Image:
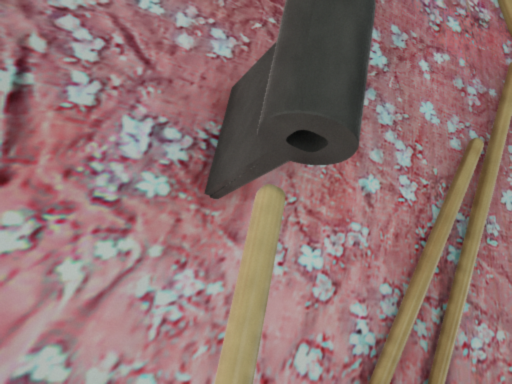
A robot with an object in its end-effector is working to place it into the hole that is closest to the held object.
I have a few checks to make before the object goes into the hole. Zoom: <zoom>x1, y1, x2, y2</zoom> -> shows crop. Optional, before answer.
<zoom>160, 90, 400, 330</zoom>
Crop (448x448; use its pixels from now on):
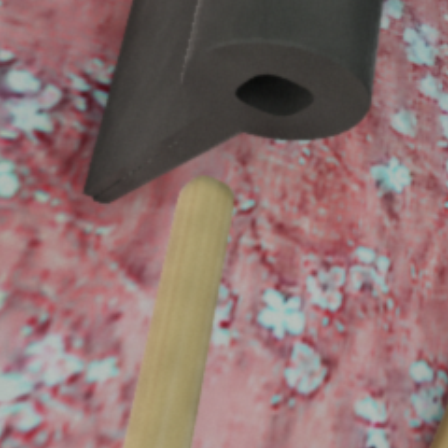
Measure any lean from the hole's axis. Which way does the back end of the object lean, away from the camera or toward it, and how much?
Toward the camera, 8 degrees.
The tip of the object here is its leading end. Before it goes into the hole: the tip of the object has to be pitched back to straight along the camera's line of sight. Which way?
Toward the lens
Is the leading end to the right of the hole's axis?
No
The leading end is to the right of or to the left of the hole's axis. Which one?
Left
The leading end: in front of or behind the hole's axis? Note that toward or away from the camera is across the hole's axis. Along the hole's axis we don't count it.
In front
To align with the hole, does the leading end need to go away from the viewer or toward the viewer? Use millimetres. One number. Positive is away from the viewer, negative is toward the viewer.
2.9
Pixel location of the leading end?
(209, 183)
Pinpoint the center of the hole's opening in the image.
(274, 96)
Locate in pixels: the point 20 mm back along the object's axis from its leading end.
(182, 320)
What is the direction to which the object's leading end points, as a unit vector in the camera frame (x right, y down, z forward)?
[0.18, -0.84, 0.52]
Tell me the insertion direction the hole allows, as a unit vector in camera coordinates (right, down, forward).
[0.19, -0.90, 0.39]
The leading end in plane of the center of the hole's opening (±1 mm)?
No
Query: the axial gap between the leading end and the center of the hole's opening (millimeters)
16.5
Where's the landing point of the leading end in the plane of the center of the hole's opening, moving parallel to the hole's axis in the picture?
(230, 77)
